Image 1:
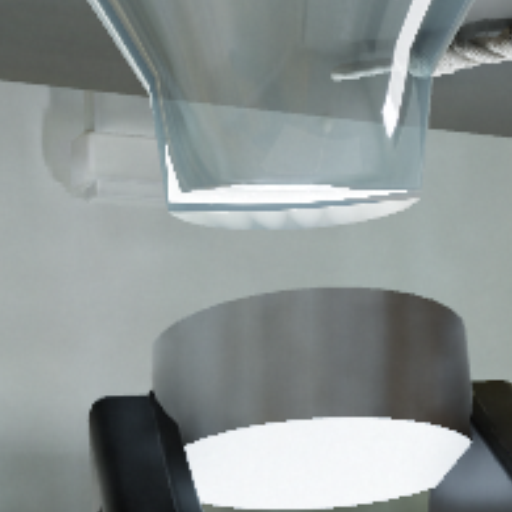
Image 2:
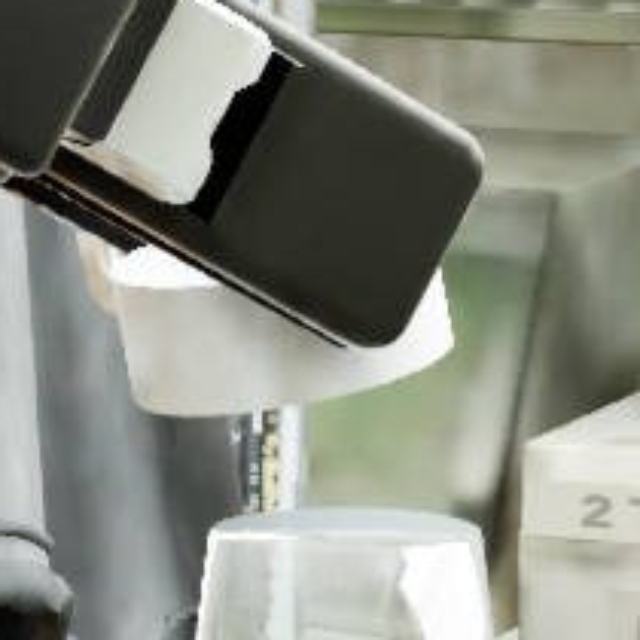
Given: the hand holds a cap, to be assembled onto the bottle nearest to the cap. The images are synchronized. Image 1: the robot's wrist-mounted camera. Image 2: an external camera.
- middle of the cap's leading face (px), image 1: (305, 346)
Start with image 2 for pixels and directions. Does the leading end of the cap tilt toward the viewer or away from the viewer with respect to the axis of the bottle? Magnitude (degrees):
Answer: 4 degrees away
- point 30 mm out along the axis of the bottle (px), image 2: (347, 207)
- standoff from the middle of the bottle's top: 15.3 mm
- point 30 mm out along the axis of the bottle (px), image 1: (305, 504)
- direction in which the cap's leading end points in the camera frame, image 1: [-0.01, -0.95, 0.31]
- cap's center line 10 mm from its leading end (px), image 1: (313, 447)
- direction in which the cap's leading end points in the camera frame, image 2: [0.17, 0.97, 0.17]
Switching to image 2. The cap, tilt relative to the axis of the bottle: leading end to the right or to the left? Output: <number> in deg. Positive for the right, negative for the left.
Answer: 11
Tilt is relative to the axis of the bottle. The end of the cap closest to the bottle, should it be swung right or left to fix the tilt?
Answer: It should be swung left.
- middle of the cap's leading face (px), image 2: (293, 369)
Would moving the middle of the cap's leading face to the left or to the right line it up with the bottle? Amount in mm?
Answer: 4.9 mm right
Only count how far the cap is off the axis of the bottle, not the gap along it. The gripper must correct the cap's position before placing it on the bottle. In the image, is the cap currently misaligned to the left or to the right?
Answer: To the left
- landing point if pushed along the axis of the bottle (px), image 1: (299, 188)
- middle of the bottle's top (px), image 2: (345, 530)
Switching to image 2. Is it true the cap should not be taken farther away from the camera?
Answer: No
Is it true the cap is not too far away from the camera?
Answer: Yes
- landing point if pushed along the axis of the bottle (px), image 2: (292, 534)
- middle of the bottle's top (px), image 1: (293, 201)
